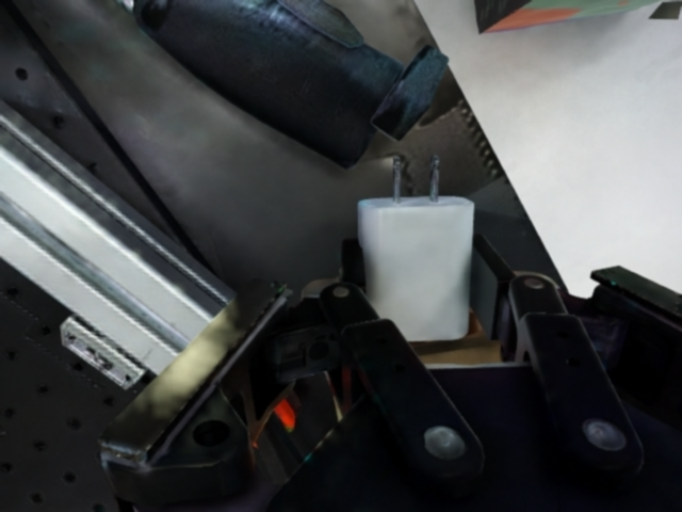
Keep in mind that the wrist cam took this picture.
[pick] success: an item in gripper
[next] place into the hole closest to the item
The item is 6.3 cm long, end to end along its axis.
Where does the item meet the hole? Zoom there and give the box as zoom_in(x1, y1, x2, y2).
zoom_in(250, 160, 570, 480)
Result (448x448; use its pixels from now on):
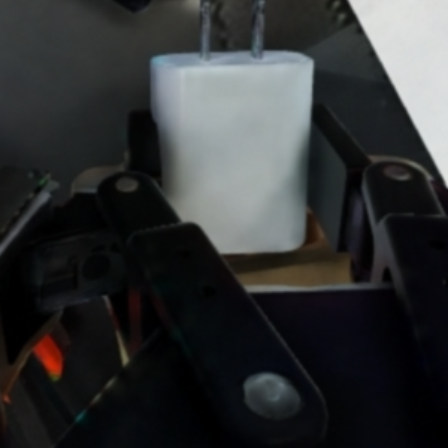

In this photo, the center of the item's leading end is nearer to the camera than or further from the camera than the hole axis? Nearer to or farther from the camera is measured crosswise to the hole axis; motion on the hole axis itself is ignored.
Nearer

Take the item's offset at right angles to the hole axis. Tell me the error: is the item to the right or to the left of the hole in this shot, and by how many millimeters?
To the left, 6.1 millimeters

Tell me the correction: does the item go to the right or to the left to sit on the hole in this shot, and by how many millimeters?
To the right, 6.1 millimeters
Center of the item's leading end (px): (227, 235)
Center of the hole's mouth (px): (250, 233)
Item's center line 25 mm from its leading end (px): (228, 145)
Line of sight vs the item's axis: 66 degrees
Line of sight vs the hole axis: 65 degrees
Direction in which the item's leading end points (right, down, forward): [0.03, 0.97, 0.26]
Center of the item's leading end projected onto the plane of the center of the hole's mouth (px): (230, 251)
